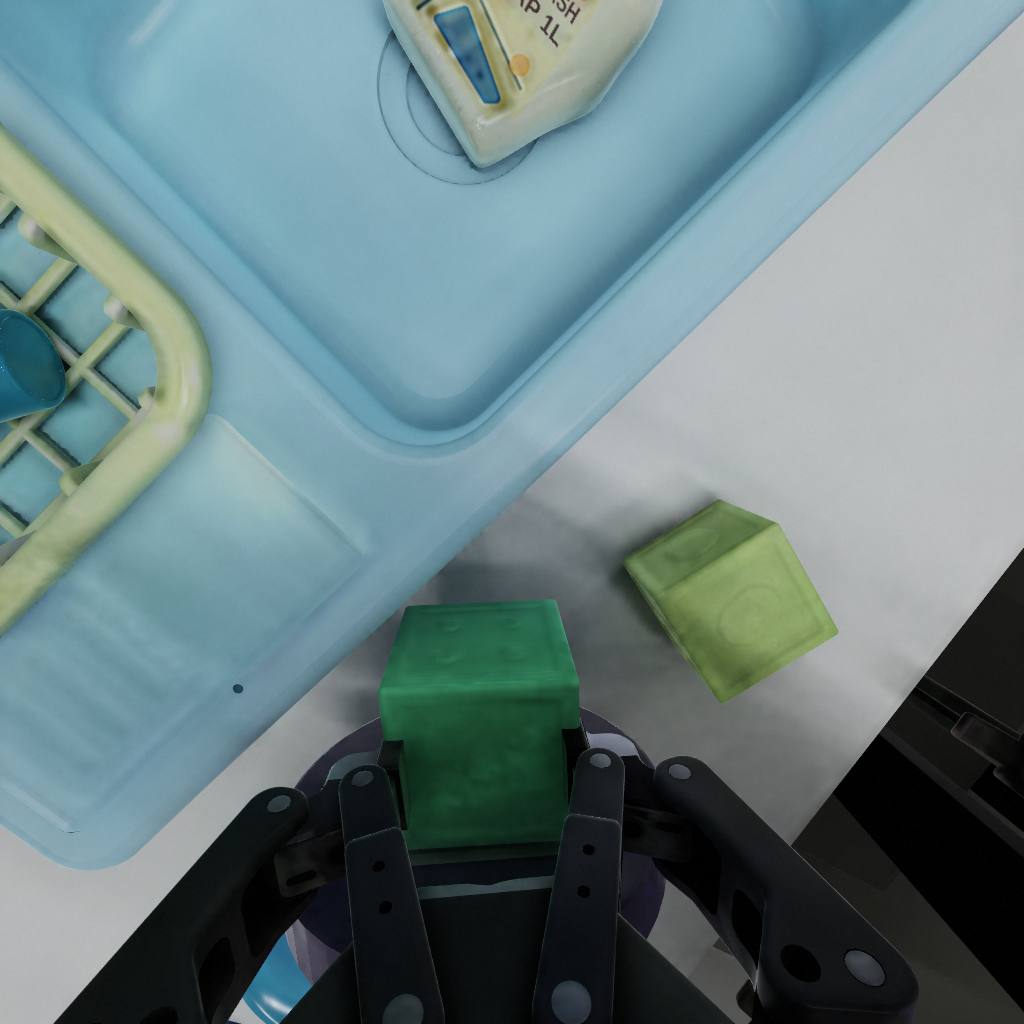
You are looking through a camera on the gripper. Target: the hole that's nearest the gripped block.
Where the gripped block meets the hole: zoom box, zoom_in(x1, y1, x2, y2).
zoom_in(330, 530, 720, 920)
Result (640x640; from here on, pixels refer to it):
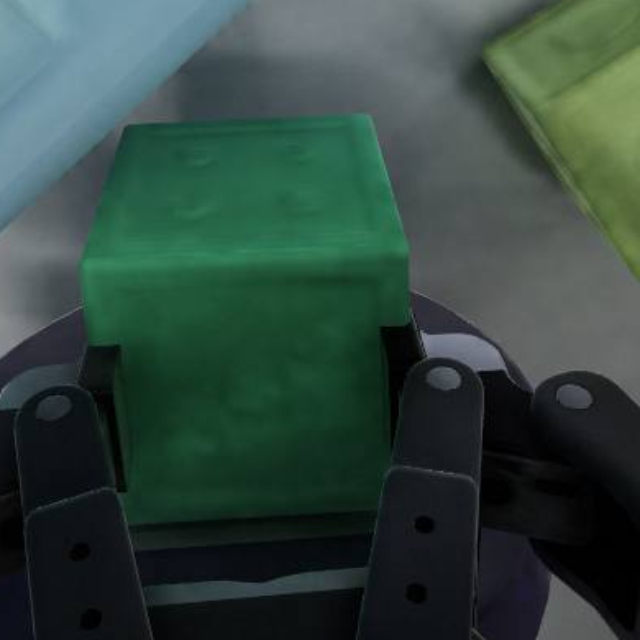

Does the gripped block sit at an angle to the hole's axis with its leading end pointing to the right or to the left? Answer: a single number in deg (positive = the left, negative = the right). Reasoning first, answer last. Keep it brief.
Leading end at (261, 411)
50 mm back along its center line: (251, 194)
If it were straight, that would be at (246, 187)
The difference has a component of 4.0 px to the right
At about 5.15 px/mm, that's 4.0 / 5.15 = 0.8 mm
Its back end leans asin(0.8 / 50) = 1° that way, so its leading end points to the left
Answer: 1

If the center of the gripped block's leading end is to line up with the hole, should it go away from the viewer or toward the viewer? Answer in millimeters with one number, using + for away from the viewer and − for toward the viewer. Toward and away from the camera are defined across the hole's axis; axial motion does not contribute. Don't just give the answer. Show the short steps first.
Leading end at (261, 411), hole at (236, 420)
Gap along the axis ≈ 4.6 mm
Pushed straight in, it lands at (262, 431)
Its miss has a component of 13.7 px toward the viewer
Scale that way ≈ 3.25 px/mm
Offset = 13.7 / 3.25 = 4.2 mm
Answer: 4.2

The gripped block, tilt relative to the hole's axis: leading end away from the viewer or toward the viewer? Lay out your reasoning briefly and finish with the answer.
If it were straight, the gripped block would be seen about 53° from end-on
It's seen about 49° from end-on
Its back end leans 53 - 49 = 4° toward the viewer, so its leading end points away from the viewer
Answer: away

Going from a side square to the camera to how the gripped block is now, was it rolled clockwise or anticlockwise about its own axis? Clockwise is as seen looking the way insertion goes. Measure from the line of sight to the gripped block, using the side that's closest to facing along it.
clockwise

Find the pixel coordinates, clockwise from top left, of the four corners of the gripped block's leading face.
(145, 334), (375, 322), (413, 512), (109, 531)

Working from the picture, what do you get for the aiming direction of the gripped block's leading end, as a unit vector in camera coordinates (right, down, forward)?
[0.03, 0.96, 0.26]

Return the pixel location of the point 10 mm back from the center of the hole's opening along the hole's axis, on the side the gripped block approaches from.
(233, 378)

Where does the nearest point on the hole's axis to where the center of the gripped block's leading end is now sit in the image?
(234, 401)
